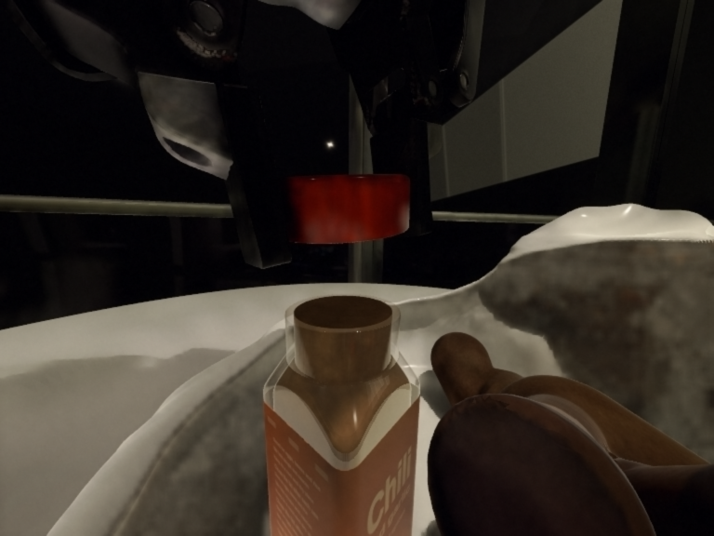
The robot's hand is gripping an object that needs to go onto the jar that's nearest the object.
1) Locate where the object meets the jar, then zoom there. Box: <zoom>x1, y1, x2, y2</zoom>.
<zoom>230, 150, 510, 430</zoom>
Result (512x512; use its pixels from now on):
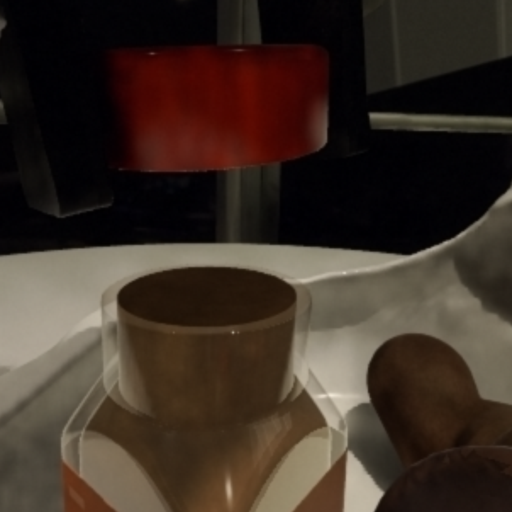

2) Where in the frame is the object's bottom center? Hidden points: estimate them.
[200, 142]

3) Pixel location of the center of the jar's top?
[207, 289]

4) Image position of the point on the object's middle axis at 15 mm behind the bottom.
[195, 51]

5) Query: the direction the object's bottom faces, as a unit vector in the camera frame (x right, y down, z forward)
[0.03, 0.94, 0.34]

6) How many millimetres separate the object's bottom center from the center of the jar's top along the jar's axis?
27 mm

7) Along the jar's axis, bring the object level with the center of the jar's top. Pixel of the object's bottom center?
[199, 287]

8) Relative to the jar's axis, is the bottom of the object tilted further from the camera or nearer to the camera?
Further

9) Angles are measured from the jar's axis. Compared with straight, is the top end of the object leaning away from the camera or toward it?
Toward

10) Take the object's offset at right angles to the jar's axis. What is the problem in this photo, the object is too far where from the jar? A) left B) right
A

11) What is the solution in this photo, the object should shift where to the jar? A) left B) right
B

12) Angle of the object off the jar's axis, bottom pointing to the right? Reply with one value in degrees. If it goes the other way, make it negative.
3
